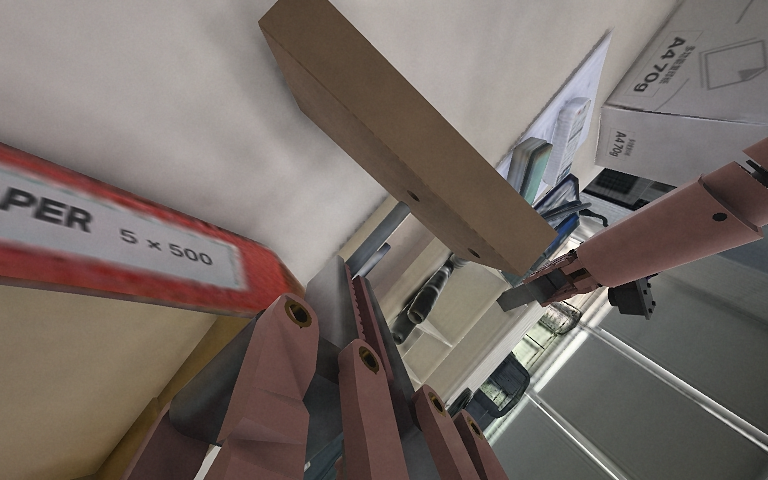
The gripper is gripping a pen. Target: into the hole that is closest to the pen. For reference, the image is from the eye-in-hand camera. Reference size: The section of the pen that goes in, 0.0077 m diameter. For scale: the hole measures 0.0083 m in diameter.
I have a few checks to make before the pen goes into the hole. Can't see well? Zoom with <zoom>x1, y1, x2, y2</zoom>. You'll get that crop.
<zoom>360, 160, 460, 260</zoom>
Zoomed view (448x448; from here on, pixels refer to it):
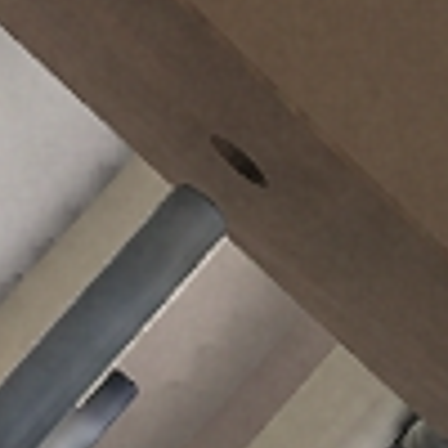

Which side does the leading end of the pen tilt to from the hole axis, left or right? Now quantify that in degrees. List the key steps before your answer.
Leading end at (205,204)
20 mm back along its center line: (87,338)
If it were straight, that would be at (85,338)
The difference has a component of 1.2 px right
At about 9.1 px/mm, that's 1.2 / 9.1 = 0.1 mm
Its back end leans asin(0.1 / 20) = 0° that way
Final answer: 0°

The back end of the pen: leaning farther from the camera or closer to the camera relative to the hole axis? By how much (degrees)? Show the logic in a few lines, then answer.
If it were straight, the pen would be seen about 79° from end-on
It's seen about 74° from end-on
Its back end leans 79 - 74 = 5° closer to the camera, so its leading end points farther from the camera
Final answer: Closer, 5°
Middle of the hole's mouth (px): (238,161)
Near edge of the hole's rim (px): (245,154)
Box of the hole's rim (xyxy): [210, 134, 267, 187]
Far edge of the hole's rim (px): (233,167)
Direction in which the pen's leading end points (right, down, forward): [0.66, -0.75, 0.11]
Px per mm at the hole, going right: 9.0
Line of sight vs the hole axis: 76°
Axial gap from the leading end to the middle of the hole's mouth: 6.2 mm
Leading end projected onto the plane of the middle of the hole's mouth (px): (242,163)
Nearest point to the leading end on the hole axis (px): (202,202)
